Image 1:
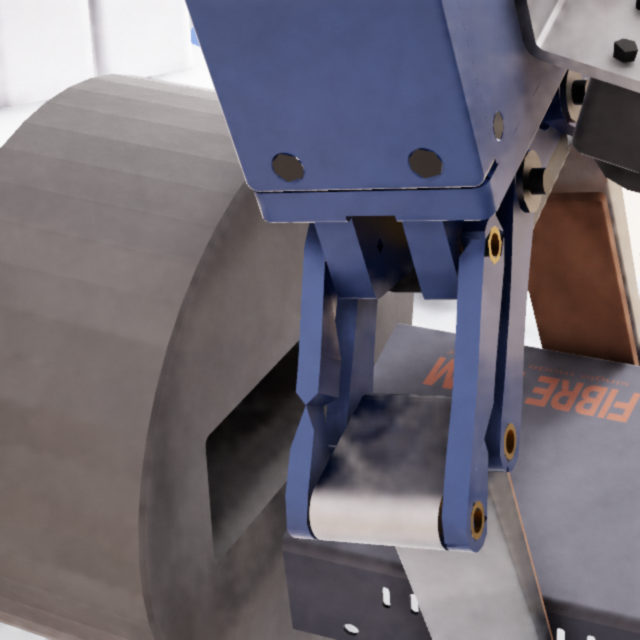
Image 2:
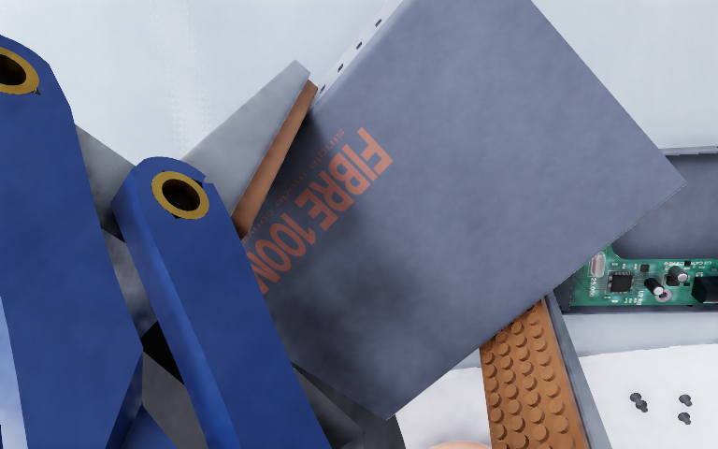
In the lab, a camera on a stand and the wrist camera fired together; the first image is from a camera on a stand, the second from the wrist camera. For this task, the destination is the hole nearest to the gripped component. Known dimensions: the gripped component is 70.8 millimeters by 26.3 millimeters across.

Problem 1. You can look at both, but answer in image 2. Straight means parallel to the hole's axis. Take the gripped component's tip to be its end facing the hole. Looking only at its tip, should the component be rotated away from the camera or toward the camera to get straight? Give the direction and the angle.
Toward the camera, 2°

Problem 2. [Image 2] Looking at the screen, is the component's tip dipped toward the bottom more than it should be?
Yes

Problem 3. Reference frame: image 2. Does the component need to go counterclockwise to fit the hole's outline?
No

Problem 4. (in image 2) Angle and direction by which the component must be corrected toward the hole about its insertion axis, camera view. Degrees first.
8° clockwise

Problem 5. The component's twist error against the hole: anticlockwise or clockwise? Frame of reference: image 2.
The twist error is anticlockwise.

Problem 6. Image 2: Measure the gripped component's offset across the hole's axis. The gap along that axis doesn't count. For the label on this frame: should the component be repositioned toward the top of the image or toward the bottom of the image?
Bottom

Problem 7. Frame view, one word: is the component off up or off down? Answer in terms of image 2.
up

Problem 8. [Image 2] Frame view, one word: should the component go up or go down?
down

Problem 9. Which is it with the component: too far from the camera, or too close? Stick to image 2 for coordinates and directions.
Too far from the camera, 13.4 mm.
